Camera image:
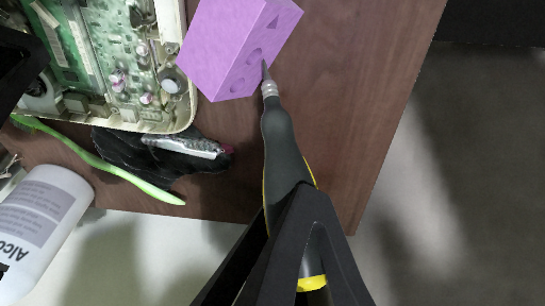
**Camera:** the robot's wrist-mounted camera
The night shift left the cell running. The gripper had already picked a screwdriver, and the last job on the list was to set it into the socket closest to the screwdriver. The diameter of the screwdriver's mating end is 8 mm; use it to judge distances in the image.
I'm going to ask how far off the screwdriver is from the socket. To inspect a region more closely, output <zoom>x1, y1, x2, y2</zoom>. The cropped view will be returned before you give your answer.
<zoom>220, 10, 330, 120</zoom>
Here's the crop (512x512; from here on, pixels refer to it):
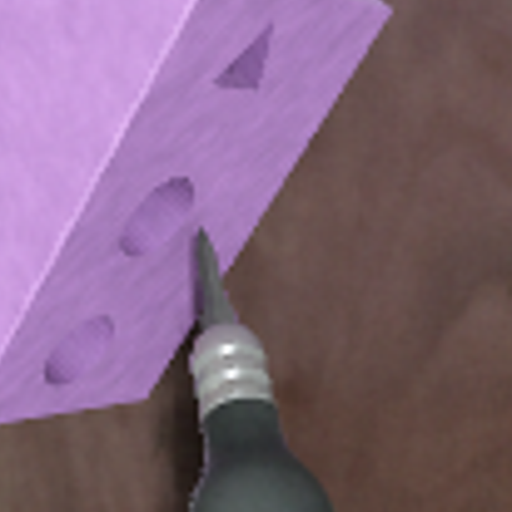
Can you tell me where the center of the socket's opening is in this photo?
(157, 218)
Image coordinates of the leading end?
(201, 229)
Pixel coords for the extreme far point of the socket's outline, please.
(174, 233)
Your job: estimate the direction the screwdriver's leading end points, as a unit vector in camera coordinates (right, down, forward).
[-0.17, -0.90, 0.39]
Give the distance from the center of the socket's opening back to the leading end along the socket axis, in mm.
4.6
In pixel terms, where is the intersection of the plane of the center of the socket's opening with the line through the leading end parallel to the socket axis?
(174, 202)
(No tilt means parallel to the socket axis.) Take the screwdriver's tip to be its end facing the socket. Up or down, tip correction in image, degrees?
Down 26°
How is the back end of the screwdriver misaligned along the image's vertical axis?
Tilted down
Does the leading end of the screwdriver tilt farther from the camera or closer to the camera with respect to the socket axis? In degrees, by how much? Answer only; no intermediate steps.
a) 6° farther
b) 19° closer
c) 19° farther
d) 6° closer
c
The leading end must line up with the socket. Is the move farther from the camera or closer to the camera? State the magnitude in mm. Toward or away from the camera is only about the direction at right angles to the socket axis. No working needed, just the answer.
0.3 mm closer
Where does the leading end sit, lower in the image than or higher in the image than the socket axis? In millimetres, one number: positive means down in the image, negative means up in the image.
-2.5
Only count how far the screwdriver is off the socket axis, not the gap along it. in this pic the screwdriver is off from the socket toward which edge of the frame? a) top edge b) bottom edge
a
